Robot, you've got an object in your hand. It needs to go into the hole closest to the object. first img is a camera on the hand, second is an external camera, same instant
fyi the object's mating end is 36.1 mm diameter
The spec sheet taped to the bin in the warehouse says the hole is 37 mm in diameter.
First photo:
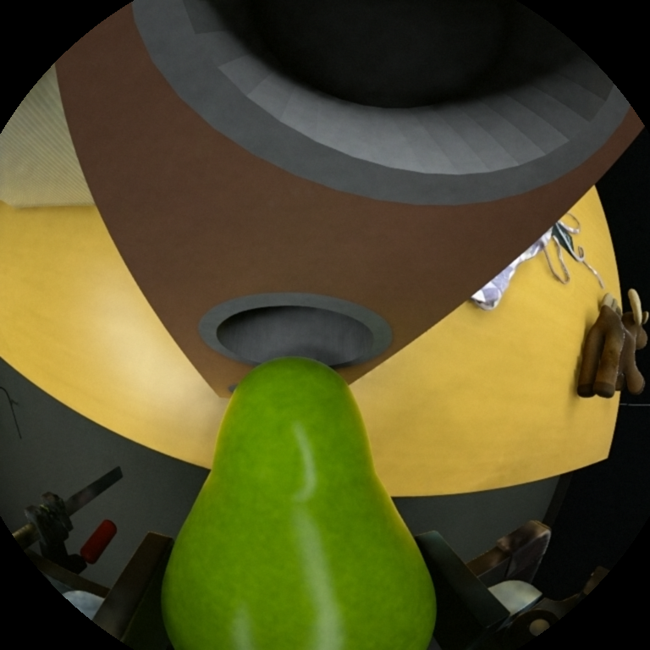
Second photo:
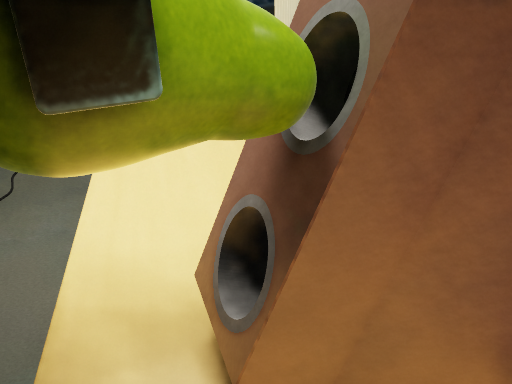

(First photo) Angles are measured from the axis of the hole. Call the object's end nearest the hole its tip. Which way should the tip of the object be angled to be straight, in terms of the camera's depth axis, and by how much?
Away from the camera, 3°
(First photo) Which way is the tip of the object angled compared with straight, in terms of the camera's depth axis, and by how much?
Toward the camera, 3°
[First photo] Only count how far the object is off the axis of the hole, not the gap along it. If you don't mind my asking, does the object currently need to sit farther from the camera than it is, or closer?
closer
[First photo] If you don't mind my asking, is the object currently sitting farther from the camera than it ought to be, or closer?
farther
